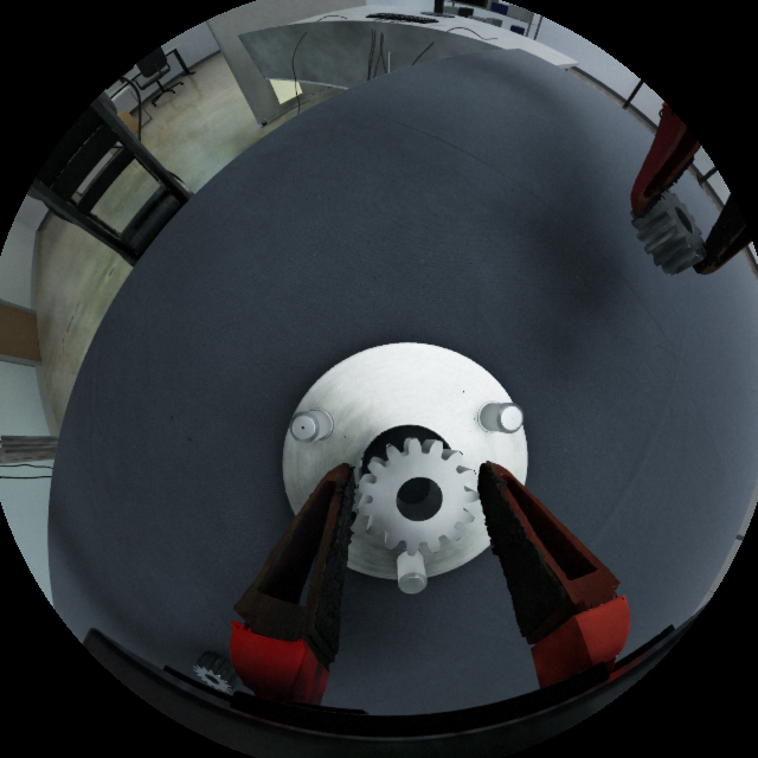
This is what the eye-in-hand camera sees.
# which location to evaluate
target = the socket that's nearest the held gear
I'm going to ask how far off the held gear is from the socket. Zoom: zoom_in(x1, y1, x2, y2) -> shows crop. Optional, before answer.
zoom_in(290, 370, 500, 580)
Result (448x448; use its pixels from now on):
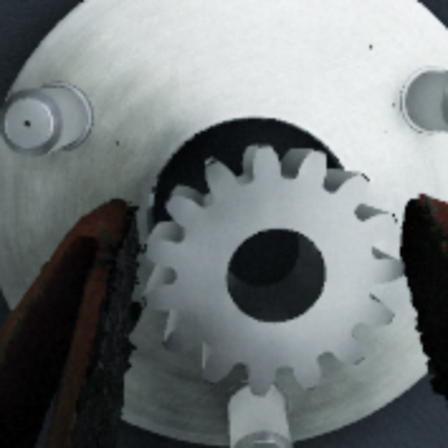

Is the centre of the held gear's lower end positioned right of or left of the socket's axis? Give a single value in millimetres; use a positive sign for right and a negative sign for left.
0

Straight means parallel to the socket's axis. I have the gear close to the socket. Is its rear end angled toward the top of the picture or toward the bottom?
Top

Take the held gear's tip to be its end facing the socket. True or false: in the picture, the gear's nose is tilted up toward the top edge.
False

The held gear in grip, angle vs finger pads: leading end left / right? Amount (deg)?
0°

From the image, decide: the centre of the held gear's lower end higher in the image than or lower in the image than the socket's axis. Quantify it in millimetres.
1 mm higher
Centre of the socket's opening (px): (252, 219)
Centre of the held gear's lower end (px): (261, 249)
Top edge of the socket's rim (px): (253, 117)
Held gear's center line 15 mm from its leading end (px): (269, 264)
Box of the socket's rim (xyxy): [149, 118, 353, 312]
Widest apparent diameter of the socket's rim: 205 px
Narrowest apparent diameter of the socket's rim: 193 px
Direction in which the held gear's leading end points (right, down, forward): [0.02, 0.22, 0.98]

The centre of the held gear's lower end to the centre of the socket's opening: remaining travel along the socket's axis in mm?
Unclear when looking along the axis: roughly 23 to 38 mm. A look from the side would help.
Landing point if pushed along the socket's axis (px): (252, 217)
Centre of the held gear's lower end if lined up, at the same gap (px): (262, 252)
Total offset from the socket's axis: 1 mm
